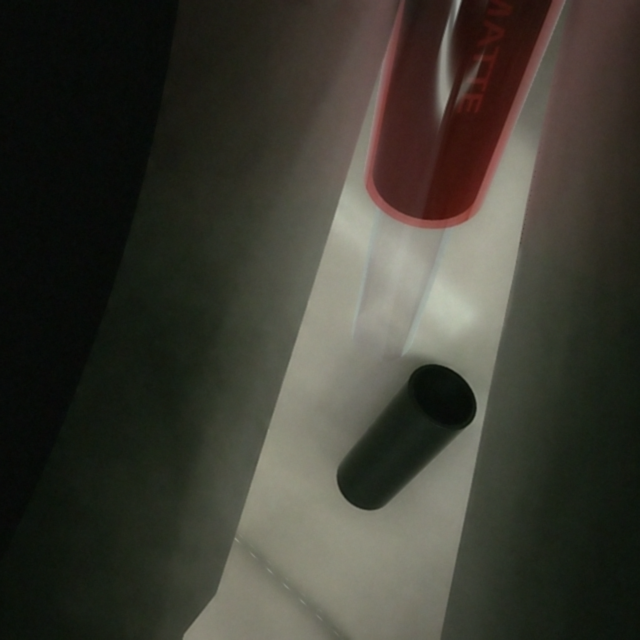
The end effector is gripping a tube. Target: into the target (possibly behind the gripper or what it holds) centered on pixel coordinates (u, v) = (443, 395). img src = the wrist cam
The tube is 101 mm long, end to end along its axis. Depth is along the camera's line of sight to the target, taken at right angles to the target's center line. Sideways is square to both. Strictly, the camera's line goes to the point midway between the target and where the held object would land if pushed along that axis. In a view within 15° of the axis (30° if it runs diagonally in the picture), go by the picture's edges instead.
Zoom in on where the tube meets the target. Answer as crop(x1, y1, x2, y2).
crop(160, 130, 540, 510)
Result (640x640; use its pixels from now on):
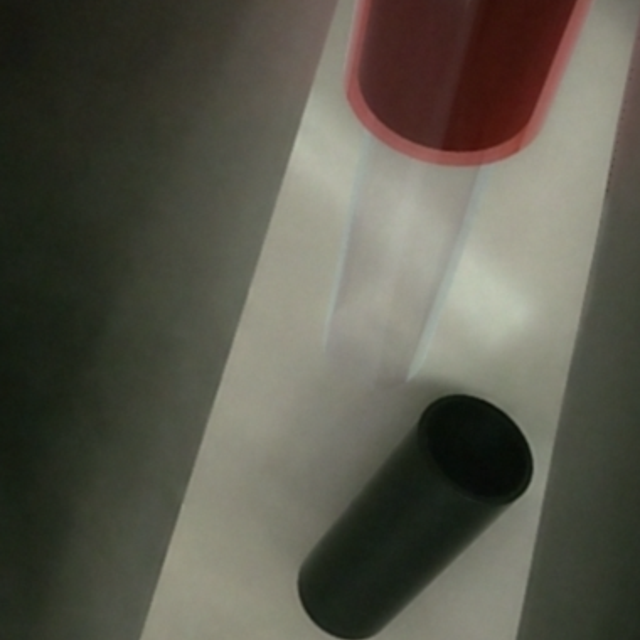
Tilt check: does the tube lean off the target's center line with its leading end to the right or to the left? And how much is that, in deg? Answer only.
9° right
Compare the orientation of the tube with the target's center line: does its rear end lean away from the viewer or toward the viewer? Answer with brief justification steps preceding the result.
Leading end at (374, 344)
30 mm back along its center line: (432, 138)
If it were straight, that would be at (524, 125)
The difference has a component of 53.3 px toward the viewer
At about 7.95 px/mm, that's 53.3 / 7.95 = 6.7 mm
Its rear end leans asin(6.7 / 30) = 13° that way, so its leading end points away from the viewer
Final answer: Toward
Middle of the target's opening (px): (477, 447)
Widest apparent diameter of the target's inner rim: 113 px
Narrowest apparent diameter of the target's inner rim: 81 px
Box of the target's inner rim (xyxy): [426, 400, 527, 496]
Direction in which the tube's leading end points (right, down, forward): [-0.07, 0.53, 0.84]
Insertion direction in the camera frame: [-0.32, 0.58, 0.75]
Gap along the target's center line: 8.9 mm
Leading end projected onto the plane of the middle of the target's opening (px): (340, 392)
